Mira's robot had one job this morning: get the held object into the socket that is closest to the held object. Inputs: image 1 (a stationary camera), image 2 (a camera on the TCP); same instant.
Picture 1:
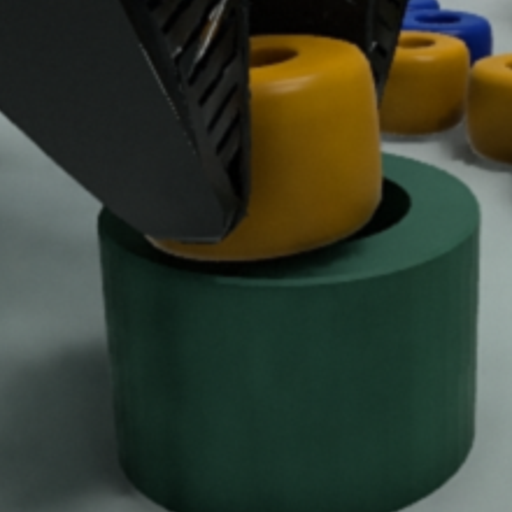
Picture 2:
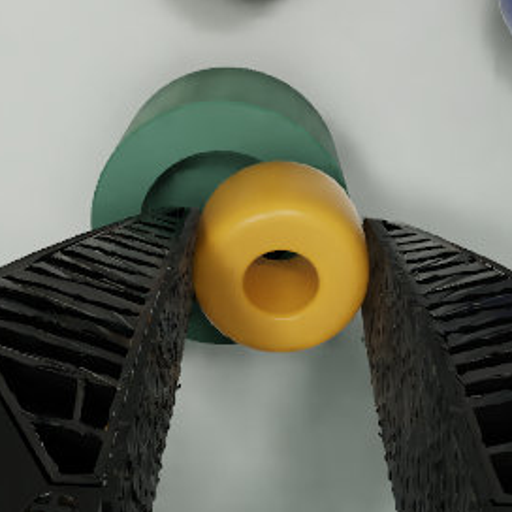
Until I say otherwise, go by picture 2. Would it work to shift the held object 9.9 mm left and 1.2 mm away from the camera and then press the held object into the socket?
Not yet. Swing the held object's rear end 4.8° towards the camera, pivoting on its leading end. Then make that move, and guide it straight in.
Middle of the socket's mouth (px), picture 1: [292, 202]
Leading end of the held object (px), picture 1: [263, 222]
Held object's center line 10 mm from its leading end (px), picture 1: [252, 137]
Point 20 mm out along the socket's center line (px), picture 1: [287, 41]
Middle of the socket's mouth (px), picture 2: [222, 230]
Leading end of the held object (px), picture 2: [278, 229]
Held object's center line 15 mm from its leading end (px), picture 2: [280, 272]
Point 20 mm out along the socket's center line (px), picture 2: [215, 279]
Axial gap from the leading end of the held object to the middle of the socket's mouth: 1.3 mm
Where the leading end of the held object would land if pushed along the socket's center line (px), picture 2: [278, 226]
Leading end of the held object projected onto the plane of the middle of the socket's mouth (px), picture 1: [263, 232]
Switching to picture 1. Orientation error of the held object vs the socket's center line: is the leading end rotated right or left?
Right
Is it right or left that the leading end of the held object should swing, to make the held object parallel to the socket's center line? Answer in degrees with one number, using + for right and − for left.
-4.5
